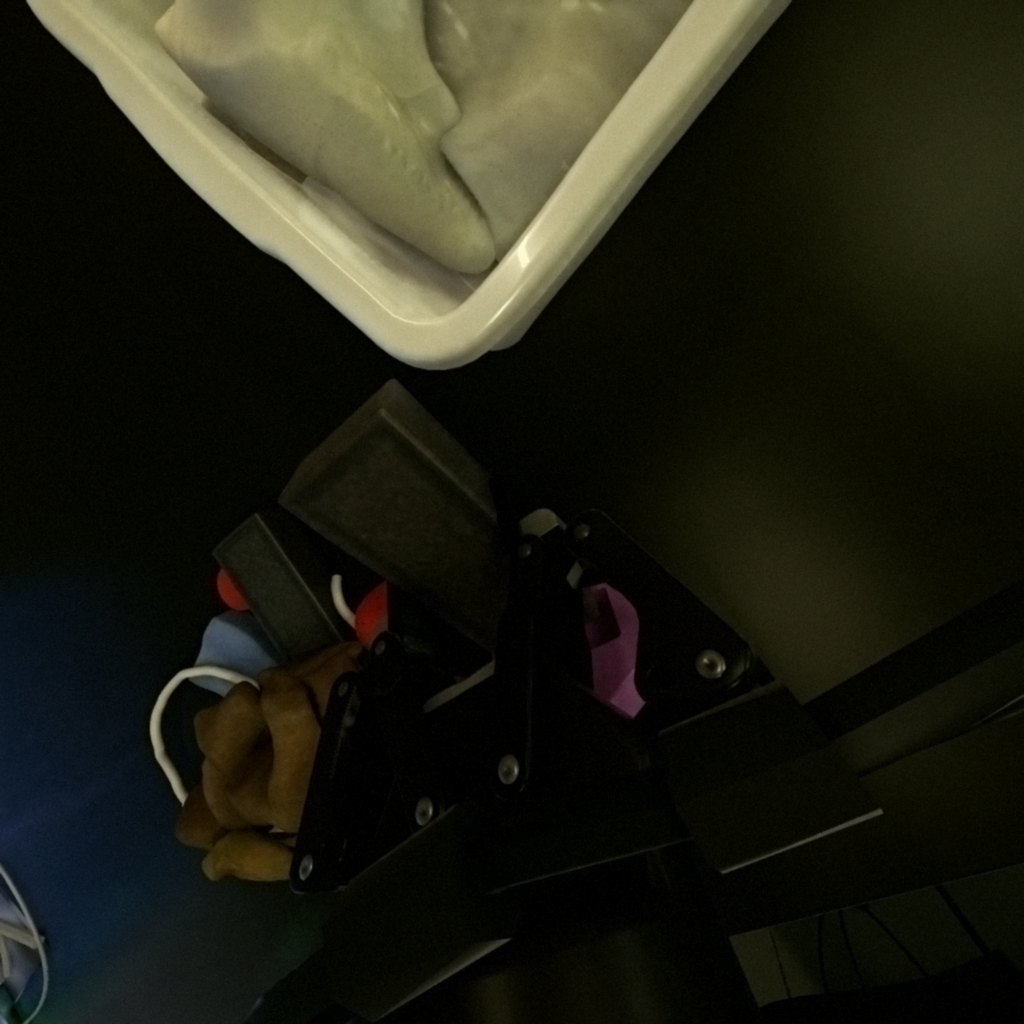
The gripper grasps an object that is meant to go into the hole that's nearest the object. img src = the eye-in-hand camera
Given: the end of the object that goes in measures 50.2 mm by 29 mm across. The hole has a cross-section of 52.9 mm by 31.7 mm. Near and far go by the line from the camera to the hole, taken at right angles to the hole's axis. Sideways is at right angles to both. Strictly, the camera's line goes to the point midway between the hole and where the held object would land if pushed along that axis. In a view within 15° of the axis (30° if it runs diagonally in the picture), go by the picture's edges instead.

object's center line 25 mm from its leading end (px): (518, 592)
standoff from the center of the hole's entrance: 0.0094 m
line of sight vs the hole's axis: 47°
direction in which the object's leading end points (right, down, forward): [0.62, 0.61, 0.49]
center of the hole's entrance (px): (564, 633)
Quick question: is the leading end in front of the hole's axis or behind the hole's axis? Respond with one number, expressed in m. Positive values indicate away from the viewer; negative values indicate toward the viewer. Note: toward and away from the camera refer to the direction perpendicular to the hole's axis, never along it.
0.0030
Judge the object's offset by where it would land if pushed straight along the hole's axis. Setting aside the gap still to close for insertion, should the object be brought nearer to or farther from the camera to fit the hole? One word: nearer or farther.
nearer
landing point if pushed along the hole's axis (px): (560, 630)
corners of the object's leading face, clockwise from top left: (507, 621), (586, 572), (602, 616), (513, 669)
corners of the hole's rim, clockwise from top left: (516, 631), (605, 586), (621, 635), (520, 683)
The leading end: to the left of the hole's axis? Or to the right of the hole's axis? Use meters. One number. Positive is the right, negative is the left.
-0.0003
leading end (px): (550, 619)
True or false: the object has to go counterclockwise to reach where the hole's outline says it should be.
False.
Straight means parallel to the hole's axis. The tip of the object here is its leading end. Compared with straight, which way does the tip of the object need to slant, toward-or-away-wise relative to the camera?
Toward the camera
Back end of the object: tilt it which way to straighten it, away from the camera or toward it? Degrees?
Away from the camera, 2°
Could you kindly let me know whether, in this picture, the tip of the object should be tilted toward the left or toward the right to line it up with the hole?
The tip should be tilted toward the left.
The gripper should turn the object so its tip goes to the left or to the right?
So the tip goes to the left.
